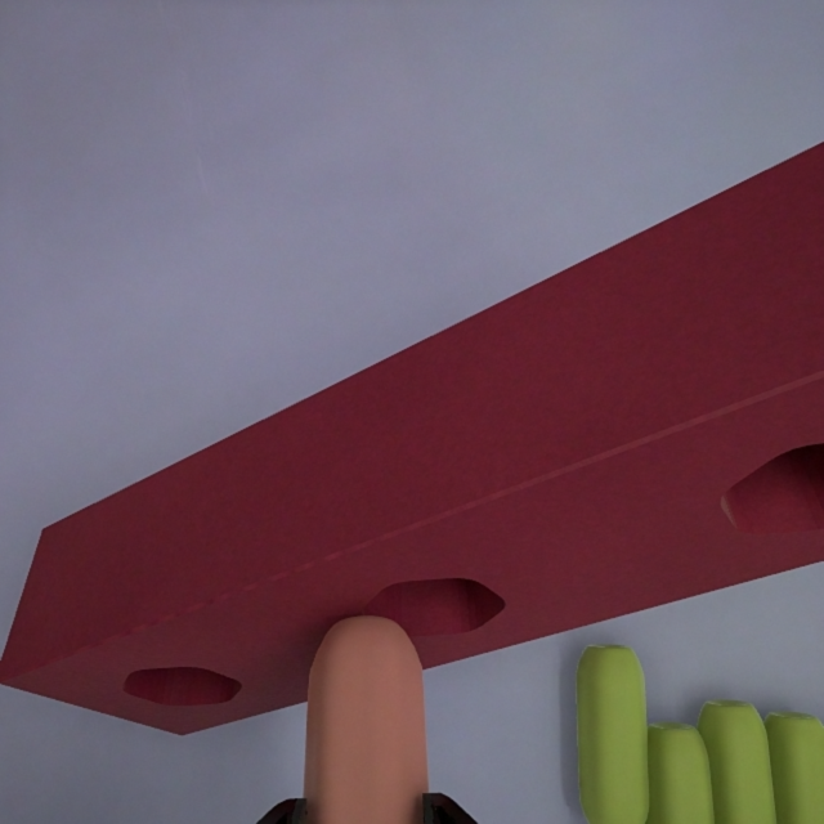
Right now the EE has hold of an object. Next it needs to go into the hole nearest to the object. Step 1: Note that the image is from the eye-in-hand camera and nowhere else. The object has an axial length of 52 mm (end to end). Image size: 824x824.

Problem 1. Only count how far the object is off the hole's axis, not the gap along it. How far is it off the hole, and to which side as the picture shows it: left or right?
12.8 mm to the left
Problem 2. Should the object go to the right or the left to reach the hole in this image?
The right
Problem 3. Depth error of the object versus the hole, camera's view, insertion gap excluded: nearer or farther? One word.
farther
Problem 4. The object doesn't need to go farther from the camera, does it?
No, it doesn't.
